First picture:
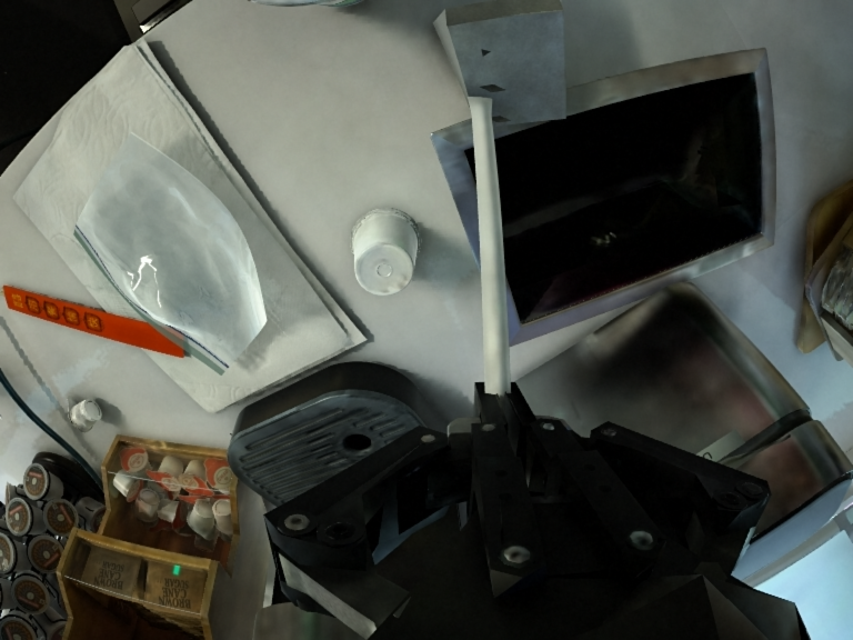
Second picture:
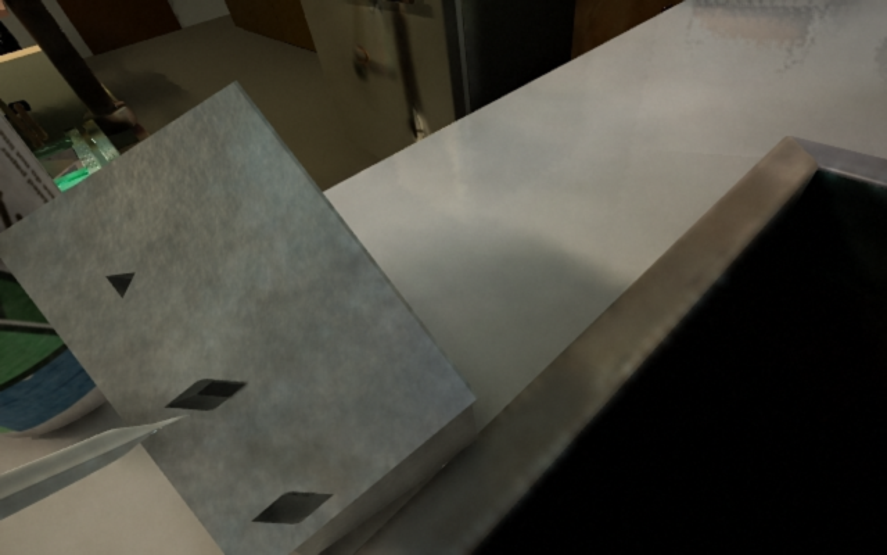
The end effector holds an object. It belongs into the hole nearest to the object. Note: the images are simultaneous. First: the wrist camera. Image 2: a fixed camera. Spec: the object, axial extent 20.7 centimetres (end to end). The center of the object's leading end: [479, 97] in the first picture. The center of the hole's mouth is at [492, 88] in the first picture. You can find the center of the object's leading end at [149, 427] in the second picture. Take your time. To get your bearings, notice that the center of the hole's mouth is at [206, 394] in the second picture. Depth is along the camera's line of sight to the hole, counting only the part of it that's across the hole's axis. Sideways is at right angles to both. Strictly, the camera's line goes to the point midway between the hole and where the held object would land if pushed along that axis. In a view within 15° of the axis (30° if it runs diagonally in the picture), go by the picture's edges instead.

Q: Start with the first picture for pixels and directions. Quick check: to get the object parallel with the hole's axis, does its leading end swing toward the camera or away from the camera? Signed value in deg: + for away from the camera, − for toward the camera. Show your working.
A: If it were straight, the object would be seen about 45° from end-on
It's seen about 45° from end-on
Its rear end leans 45 - 45 = 0°
Answer: 0
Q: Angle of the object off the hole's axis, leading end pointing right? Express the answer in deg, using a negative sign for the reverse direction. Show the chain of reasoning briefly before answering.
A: Leading end at [479, 97]
50 mm back along its center line: [487, 175]
If it were straight, that would be at [488, 175]
The difference has a component of 1.2 px left
At about 2.23 px/mm, that's 1.2 / 2.23 = 0.5 mm
Its rear end leans asin(0.5 / 50) = 1° that way, so its leading end points right
Answer: 1
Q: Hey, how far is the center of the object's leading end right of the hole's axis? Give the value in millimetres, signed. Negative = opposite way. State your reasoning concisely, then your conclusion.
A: Leading end at [479, 97], hole at [492, 88]
Gap along the axis ≈ 5.8 mm
Pushed straight in, it lands at [479, 89]
Its miss has a component of 13.9 px left
Scale that way ≈ 1.94 px/mm
Offset = 13.9 / 1.94 = 7.2 mm
Answer: -7.2
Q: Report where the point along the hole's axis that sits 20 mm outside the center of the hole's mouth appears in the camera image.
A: [496, 115]
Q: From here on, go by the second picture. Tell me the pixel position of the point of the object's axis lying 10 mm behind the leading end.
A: [103, 448]
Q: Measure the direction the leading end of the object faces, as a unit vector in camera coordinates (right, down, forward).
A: [-0.07, 0.08, 0.99]
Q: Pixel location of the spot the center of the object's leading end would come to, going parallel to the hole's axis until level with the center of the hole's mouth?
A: [170, 418]
